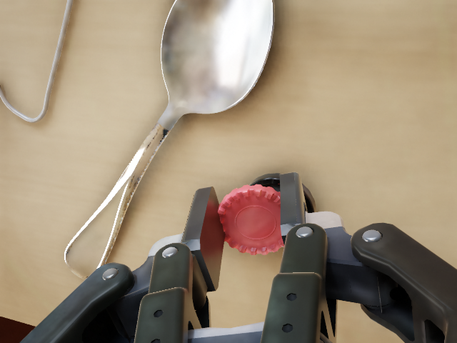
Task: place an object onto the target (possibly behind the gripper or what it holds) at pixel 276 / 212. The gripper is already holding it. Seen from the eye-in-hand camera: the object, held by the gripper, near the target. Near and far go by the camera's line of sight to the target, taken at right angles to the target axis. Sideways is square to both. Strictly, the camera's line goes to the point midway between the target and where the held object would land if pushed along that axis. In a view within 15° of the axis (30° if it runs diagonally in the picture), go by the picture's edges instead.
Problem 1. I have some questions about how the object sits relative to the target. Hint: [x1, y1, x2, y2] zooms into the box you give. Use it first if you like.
[230, 120, 400, 290]
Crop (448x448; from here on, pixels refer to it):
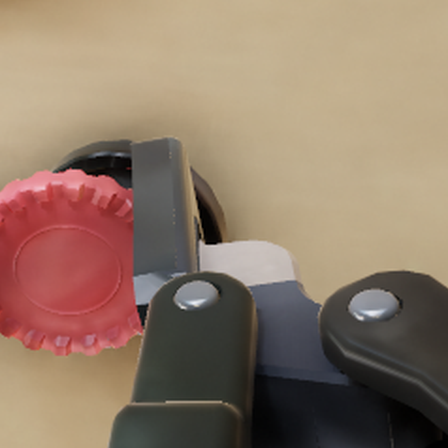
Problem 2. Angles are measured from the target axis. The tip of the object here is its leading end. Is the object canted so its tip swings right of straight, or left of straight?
Left
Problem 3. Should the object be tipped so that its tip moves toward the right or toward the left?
Its tip should move toward the right.
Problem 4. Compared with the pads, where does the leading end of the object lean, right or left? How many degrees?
1.2° right
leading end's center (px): (68, 255)
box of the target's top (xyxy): [26, 153, 222, 328]
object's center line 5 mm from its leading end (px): (67, 274)
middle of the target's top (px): (121, 243)
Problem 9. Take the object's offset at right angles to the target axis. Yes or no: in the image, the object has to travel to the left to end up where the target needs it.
No
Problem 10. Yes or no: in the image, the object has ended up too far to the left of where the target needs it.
Yes
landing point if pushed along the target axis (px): (81, 232)
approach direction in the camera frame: [0.33, -0.42, 0.84]
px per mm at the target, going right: 6.3
